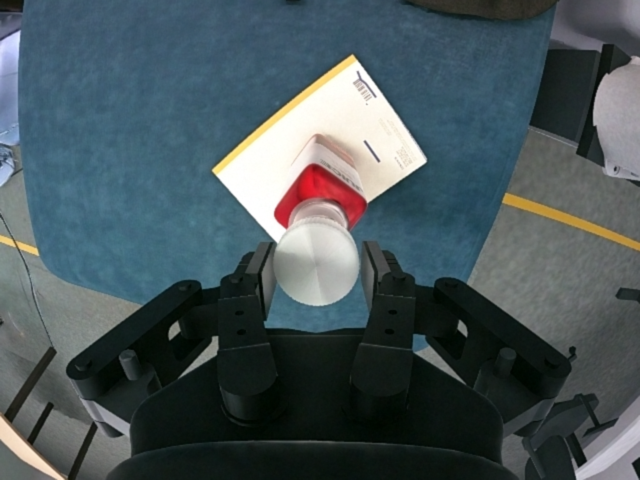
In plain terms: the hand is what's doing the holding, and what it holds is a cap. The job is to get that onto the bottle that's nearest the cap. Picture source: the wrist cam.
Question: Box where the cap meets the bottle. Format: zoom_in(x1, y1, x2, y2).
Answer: zoom_in(230, 160, 400, 330)
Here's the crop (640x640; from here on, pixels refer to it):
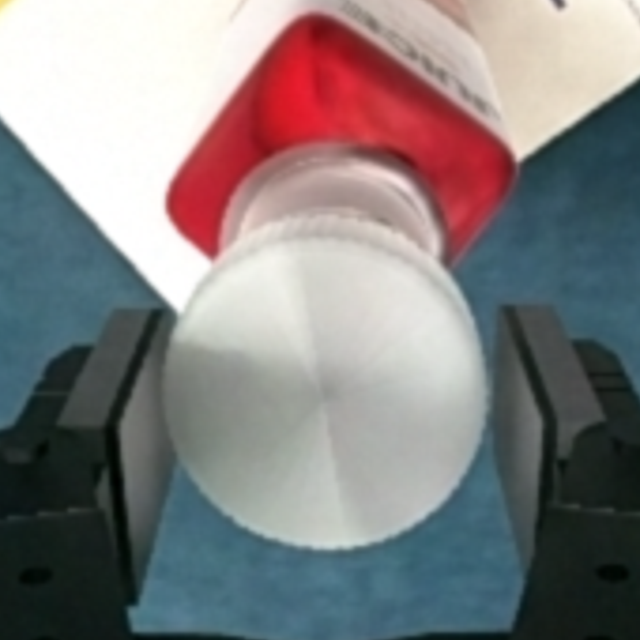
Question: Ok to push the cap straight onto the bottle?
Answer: Not yet. Swing the cap's rear end 16° away from the viewer, pivoting on its leading end. Shift the cap 8.6 mm away from the viewer. Then guide it straight on.
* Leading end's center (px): (328, 361)
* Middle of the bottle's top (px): (332, 304)
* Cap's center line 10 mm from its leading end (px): (326, 382)
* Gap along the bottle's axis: 32.1 mm
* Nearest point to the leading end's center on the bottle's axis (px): (329, 414)
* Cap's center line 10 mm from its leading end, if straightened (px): (327, 401)
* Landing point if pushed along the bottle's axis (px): (331, 256)
